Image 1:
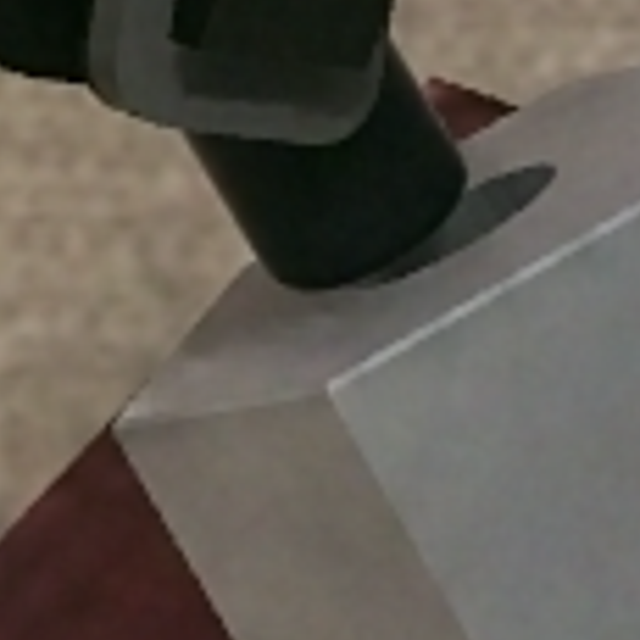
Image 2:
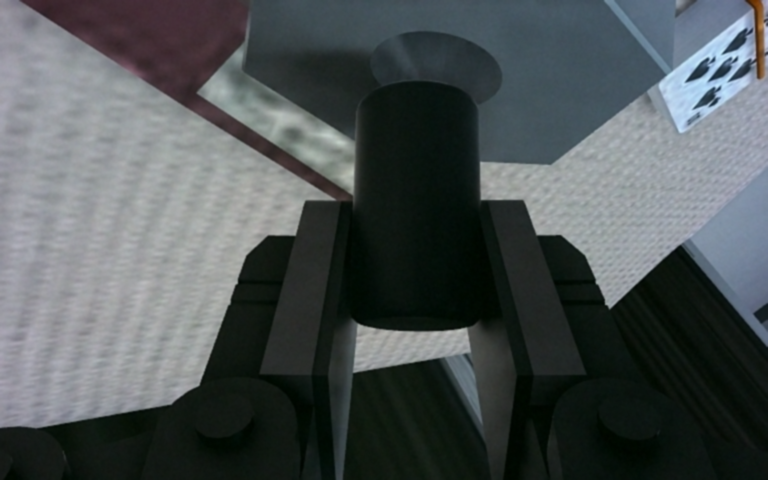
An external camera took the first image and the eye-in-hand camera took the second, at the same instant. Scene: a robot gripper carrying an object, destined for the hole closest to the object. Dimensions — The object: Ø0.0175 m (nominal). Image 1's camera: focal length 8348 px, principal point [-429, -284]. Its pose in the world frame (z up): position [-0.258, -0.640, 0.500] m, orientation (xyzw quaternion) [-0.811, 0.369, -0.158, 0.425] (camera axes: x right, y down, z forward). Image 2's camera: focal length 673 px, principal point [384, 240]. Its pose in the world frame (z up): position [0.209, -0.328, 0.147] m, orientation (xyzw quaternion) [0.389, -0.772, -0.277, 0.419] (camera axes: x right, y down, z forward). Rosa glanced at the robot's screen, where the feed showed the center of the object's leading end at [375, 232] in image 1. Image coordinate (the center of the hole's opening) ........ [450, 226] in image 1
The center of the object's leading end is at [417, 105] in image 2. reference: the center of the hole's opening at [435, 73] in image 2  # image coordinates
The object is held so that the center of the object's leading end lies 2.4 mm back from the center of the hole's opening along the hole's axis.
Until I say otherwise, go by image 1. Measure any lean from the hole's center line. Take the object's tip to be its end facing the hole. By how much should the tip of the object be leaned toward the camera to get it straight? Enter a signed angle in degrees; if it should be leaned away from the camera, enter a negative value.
10.0°
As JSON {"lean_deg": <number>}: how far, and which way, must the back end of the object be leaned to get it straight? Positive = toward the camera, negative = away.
{"lean_deg": -10.0}
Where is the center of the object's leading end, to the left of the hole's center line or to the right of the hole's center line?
Left
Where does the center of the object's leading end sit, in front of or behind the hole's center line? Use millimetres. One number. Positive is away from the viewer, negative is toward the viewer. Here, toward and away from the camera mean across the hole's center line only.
0.3
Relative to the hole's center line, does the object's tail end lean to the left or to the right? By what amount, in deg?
Left, 1.5°
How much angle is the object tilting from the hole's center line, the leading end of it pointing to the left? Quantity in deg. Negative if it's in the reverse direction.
-1.5
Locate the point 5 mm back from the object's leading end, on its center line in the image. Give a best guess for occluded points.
[343, 180]
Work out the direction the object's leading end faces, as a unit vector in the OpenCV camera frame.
[0.51, 0.81, 0.27]
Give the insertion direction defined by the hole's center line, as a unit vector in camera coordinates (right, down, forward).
[0.50, 0.86, 0.11]
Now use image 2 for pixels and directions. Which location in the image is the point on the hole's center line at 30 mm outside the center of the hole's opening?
[397, 279]
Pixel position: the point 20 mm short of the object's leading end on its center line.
[416, 239]
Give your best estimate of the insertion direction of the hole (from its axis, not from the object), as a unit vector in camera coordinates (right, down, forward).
[0.18, -0.93, 0.32]
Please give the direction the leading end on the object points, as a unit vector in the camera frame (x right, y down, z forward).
[0.02, -0.97, 0.26]
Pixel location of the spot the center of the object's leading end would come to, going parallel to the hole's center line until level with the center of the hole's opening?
[420, 90]
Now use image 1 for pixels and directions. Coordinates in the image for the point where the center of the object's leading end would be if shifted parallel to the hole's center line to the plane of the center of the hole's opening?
[390, 259]
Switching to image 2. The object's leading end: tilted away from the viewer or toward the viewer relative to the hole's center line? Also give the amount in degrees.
Toward, 4.1°
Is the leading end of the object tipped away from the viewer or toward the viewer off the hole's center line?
Toward
